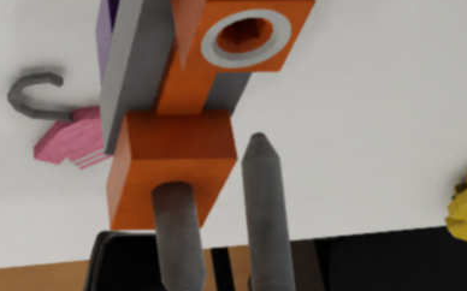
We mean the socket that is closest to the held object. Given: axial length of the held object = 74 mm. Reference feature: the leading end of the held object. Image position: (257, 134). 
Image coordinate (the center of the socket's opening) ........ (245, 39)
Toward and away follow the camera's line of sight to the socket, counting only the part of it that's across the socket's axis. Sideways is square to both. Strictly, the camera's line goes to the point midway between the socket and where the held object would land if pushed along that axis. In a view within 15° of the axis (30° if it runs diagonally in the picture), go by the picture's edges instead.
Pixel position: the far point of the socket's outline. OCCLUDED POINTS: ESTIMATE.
(249, 57)
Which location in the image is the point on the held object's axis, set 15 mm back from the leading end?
(266, 218)
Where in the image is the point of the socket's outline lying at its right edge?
(276, 31)
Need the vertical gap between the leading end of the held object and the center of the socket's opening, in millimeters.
19
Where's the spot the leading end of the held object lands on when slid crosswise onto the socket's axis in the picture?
(264, 132)
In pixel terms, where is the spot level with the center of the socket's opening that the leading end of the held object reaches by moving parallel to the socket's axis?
(239, 42)
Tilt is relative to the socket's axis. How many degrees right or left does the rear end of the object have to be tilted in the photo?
5° right.
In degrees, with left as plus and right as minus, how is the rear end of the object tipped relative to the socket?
+5°
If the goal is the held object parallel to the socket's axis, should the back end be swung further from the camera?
No
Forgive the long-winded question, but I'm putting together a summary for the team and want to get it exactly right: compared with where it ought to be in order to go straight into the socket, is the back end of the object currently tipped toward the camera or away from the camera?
Away
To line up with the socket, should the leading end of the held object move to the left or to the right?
Right
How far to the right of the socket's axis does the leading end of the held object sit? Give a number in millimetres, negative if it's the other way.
-1
